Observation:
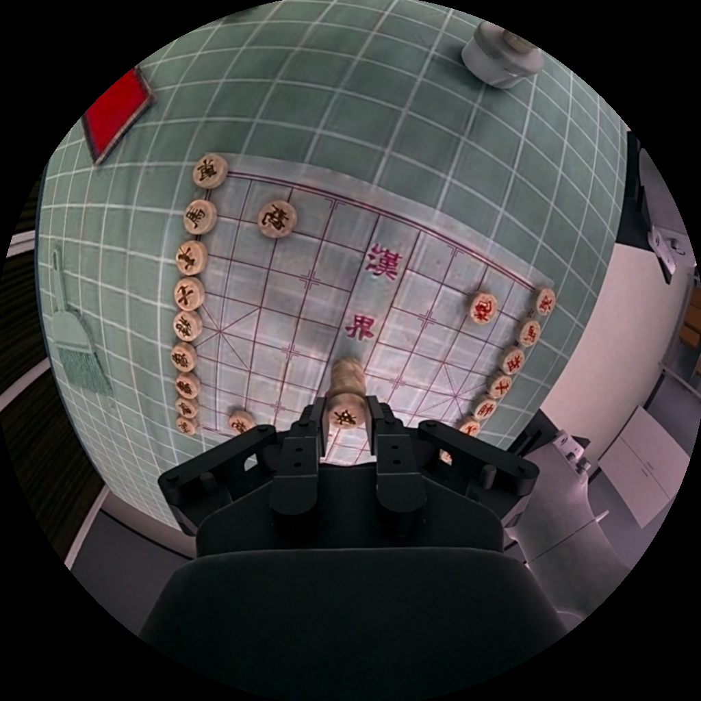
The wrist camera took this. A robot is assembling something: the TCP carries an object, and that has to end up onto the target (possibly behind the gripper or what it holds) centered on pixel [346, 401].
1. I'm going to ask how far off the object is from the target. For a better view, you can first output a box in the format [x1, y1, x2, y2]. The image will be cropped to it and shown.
[310, 350, 410, 450]
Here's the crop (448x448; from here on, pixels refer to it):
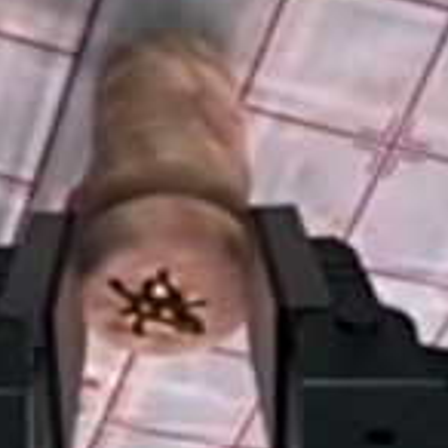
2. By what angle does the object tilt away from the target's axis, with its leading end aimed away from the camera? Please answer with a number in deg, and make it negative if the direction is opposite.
-8
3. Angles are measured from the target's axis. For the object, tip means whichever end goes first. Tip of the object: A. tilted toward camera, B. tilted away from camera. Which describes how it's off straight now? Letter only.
A
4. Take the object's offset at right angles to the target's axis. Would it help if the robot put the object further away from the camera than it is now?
No
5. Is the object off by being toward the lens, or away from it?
Away from the lens, 2.2 mm.
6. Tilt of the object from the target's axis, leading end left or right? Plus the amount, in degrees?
0 degrees
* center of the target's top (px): (164, 231)
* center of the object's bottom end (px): (164, 252)
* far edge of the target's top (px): (165, 296)
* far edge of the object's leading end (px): (165, 308)
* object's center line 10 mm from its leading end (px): (166, 305)
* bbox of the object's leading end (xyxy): [78, 190, 251, 308]
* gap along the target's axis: 2.1 mm
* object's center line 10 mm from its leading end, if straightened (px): (165, 298)
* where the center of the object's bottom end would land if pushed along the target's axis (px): (164, 243)
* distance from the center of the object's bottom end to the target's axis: 2.2 mm
